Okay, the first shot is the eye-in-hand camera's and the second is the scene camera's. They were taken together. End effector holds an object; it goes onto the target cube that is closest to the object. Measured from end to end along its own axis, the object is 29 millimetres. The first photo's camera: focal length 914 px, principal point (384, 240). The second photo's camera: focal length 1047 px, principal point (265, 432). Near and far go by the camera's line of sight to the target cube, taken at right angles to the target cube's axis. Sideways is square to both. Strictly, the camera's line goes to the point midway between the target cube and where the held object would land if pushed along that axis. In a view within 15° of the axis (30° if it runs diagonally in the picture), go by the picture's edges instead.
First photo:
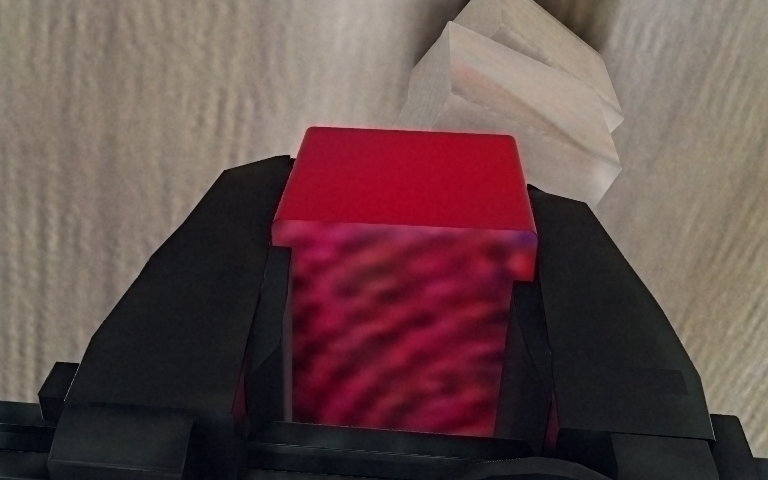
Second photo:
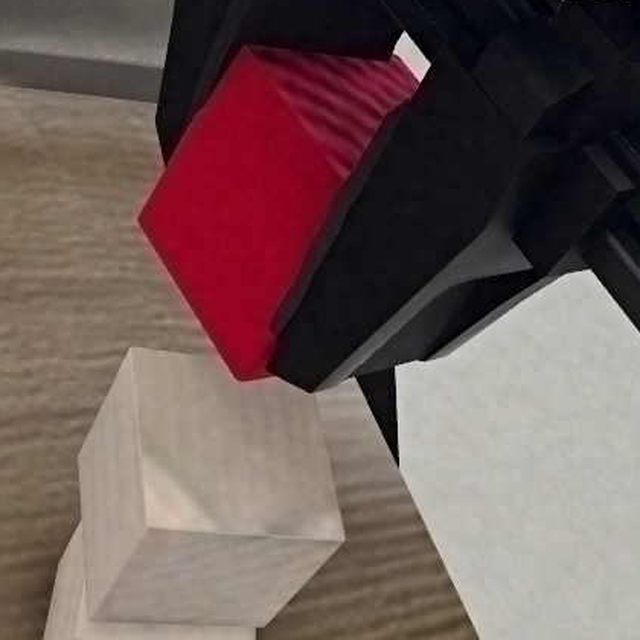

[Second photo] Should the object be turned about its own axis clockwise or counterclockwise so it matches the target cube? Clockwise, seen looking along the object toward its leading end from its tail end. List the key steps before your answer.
Across its leading end, its midline runs from (215, 214) to (317, 369)
Matched to the target cube, that would run from (248, 218) to (283, 368)
So it's rolled about 23° counterclockwise
Answer: clockwise
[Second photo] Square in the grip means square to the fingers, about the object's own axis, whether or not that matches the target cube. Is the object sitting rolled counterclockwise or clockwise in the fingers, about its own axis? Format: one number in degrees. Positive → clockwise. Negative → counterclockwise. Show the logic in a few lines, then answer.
Across its leading end, its midline runs from (215, 214) to (317, 369)
Square in the fingers, that would run from (217, 213) to (315, 370)
So it's rolled about 2° counterclockwise
Answer: -2
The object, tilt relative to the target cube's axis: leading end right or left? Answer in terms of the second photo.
left
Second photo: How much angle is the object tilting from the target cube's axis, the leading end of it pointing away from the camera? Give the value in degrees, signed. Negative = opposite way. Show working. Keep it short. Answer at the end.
If it were straight, the object would be seen about 49° from end-on
It's seen about 55° from end-on
Its tail end leans 55 - 49 = 6° away from the camera, so its leading end points towards the camera
Answer: -6
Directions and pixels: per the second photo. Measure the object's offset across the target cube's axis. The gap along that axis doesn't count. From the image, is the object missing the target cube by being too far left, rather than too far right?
Yes
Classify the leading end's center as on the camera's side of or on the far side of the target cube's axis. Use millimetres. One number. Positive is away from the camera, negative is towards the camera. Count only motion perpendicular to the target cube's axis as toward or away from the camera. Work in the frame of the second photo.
12.2
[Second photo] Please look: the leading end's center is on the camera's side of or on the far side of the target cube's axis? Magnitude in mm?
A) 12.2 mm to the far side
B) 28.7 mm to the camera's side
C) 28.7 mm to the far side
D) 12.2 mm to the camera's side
A
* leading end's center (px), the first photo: (406, 225)
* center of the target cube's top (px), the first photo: (493, 205)
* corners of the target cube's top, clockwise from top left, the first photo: (451, 90), (625, 168), (529, 304), (369, 239)
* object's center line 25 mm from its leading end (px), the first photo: (401, 320)
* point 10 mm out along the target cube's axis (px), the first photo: (496, 240)
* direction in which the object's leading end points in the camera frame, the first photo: [0.05, -0.46, 0.89]
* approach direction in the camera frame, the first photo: [0.05, -0.56, 0.83]
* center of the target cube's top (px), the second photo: (237, 440)
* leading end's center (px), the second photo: (264, 289)
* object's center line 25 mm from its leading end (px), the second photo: (362, 151)
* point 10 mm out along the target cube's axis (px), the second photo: (265, 399)
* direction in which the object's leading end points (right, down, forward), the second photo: [-0.48, 0.58, 0.66]
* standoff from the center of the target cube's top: 15.6 mm
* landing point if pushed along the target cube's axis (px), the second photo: (223, 358)
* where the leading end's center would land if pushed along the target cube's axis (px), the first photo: (409, 171)
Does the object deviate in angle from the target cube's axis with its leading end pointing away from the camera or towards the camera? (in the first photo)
away
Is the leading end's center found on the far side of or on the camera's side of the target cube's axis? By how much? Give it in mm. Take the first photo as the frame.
camera's side, 6.8 mm
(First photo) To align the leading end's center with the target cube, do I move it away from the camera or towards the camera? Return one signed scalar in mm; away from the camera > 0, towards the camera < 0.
6.8
